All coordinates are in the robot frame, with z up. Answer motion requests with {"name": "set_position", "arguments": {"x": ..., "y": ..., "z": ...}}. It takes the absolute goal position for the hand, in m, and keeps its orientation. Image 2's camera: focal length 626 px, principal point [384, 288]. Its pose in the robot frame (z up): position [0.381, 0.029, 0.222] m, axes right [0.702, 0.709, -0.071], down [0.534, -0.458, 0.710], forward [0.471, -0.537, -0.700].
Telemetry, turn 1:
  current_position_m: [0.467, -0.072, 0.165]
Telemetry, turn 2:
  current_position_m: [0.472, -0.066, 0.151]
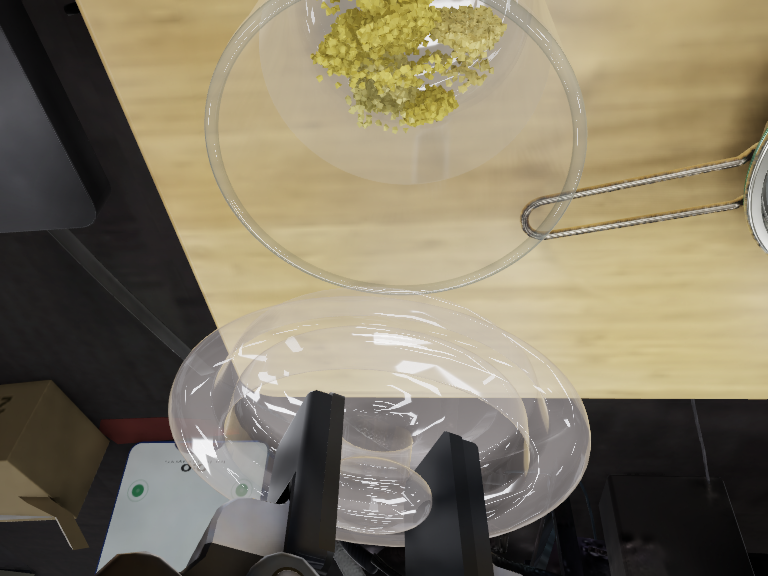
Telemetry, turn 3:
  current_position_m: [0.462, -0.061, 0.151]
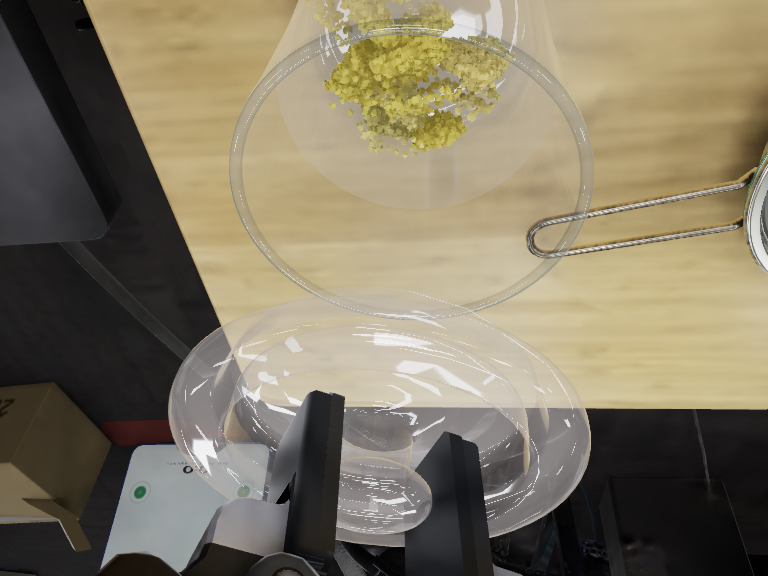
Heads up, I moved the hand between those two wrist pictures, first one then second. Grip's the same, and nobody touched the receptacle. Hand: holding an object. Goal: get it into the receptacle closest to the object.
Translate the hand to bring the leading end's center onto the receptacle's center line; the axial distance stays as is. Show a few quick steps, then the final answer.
Now at [0.462, -0.061, 0.151]
Move by [-0.017, 0.022, 0.000]
x: 0.462 - 0.017 = 0.445
y: -0.061 + 0.022 = -0.039
z: 0.151 + 0.000 = 0.151
=> {"name": "set_position", "arguments": {"x": 0.445, "y": -0.039, "z": 0.151}}

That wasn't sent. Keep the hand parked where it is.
{"name": "set_position", "arguments": {"x": 0.462, "y": -0.061, "z": 0.151}}

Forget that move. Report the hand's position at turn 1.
[0.467, -0.072, 0.165]
